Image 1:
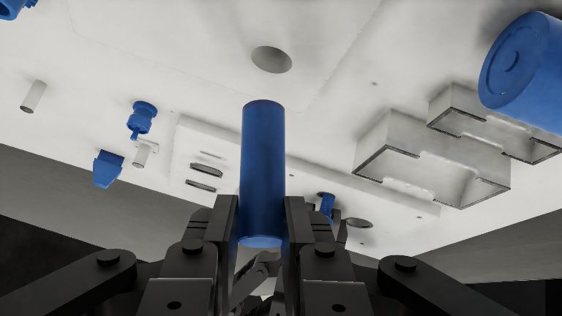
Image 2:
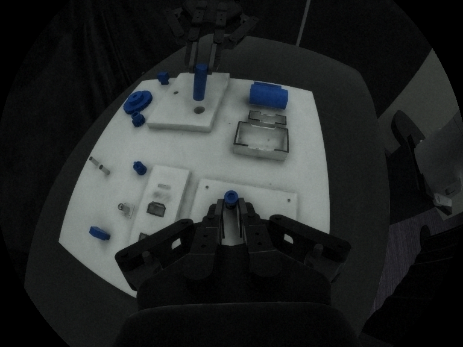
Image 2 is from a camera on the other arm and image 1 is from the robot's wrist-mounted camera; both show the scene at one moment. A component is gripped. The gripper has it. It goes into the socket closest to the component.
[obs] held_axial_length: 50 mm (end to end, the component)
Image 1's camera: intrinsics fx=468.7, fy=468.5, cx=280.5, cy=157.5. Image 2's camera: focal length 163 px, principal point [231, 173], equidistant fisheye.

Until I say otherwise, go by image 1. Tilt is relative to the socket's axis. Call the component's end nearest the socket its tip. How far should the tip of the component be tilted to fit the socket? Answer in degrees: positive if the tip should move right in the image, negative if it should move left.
+13°
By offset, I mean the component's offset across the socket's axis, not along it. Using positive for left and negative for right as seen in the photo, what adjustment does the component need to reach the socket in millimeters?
+2.5 mm
